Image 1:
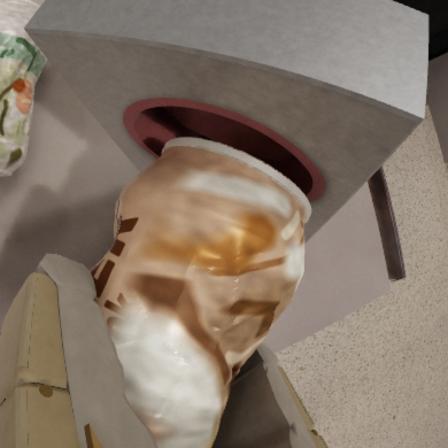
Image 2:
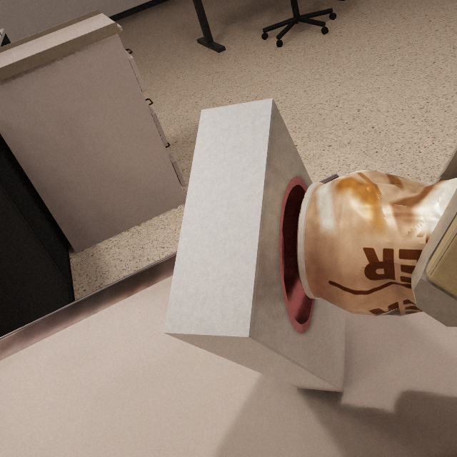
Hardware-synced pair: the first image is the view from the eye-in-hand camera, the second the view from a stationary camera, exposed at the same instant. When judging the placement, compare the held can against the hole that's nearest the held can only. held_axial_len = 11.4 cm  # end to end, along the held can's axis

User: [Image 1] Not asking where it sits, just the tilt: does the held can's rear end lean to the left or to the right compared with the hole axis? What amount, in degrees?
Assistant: 5 deg left
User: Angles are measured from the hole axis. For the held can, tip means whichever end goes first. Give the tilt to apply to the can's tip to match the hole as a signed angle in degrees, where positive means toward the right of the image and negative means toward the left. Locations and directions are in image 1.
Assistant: -5°
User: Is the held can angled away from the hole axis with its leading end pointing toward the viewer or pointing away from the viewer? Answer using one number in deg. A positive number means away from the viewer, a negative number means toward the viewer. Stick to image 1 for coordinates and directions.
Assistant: 0
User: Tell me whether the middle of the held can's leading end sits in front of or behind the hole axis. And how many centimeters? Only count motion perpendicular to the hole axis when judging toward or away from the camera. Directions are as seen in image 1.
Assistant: 0.10 cm behind
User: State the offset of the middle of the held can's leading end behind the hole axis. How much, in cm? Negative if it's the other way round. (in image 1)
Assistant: +0.10
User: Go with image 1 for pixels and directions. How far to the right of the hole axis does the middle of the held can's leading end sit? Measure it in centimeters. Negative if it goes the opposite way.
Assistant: +0.78
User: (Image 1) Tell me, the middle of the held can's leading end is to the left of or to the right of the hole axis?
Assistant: Right
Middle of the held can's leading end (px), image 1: (236, 182)
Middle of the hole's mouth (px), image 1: (220, 160)
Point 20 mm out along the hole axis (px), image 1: (199, 213)
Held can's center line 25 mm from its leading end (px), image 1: (205, 248)
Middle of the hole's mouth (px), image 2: (301, 253)
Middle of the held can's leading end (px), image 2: (314, 240)
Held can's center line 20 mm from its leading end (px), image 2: (357, 241)
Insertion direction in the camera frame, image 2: [-0.92, 0.05, 0.39]
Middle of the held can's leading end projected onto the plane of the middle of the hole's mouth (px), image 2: (303, 240)
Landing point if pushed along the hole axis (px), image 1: (241, 169)
